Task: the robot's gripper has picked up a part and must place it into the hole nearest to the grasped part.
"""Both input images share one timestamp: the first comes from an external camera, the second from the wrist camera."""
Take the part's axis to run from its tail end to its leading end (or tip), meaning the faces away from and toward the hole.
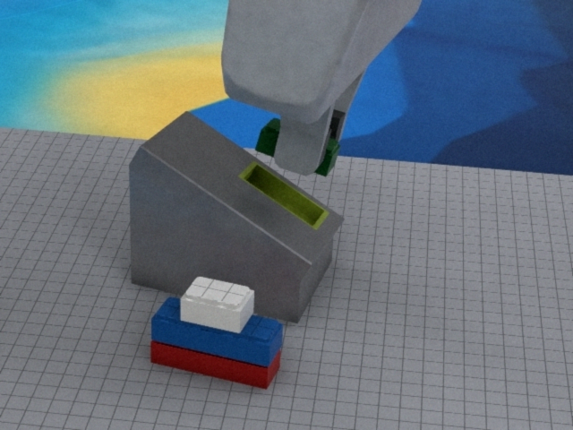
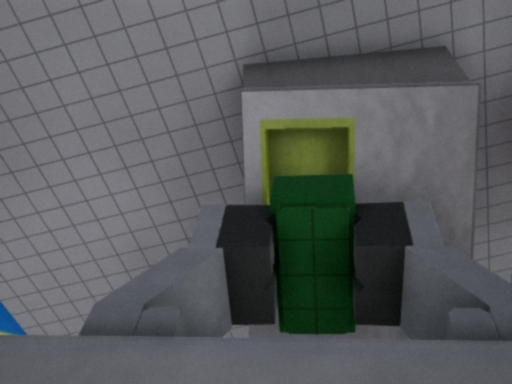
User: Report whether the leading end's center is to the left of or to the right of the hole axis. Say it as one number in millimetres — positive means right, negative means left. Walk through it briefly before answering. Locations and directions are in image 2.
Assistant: Leading end at (315, 243), hole at (307, 202)
Gap along the axis ≈ 17.5 mm
Pushed straight in, it lands at (315, 221)
Its miss has a component of 7.7 px right
Scale that way ≈ 4.24 px/mm
Offset = 7.7 / 4.24 = 1.8 mm
Final answer: 1.8
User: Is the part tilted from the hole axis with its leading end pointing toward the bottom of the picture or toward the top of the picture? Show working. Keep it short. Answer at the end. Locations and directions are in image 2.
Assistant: Leading end at (315, 243)
10 mm back along its center line: (314, 270)
If it were straight, that would be at (315, 258)
The difference has a component of 12.4 px toward the bottom of the picture
At about 4.9 px/mm, that's 12.4 / 4.9 = 2.5 mm
Its tail end leans asin(2.5 / 10) = 14° that way, so its leading end points toward the top of the picture
Final answer: up
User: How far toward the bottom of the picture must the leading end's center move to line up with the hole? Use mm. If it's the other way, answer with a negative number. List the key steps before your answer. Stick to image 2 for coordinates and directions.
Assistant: Leading end at (315, 243), hole at (307, 202)
Gap along the axis ≈ 17.5 mm
Pushed straight in, it lands at (315, 221)
Its miss has a component of 18.6 px toward the bottom of the picture
Scale that way ≈ 4.09 px/mm
Offset = 18.6 / 4.09 = 4.5 mm
Final answer: -4.5
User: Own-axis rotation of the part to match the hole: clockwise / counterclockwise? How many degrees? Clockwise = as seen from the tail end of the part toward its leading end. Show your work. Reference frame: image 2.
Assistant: Across its leading end, its midline runs from (277, 243) to (353, 242)
Matched to the hole, that would run from (277, 243) to (353, 243)
So it's rolled about 1° counterclockwise
Final answer: clockwise, 1°
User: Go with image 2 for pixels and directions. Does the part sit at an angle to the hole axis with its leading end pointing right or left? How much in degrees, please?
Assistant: 0°
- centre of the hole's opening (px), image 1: (284, 194)
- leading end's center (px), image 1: (294, 158)
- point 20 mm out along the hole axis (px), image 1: (308, 158)
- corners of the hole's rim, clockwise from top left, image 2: (265, 128), (349, 127), (349, 273), (269, 273)
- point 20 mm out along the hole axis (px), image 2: (306, 225)
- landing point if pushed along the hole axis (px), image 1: (274, 189)
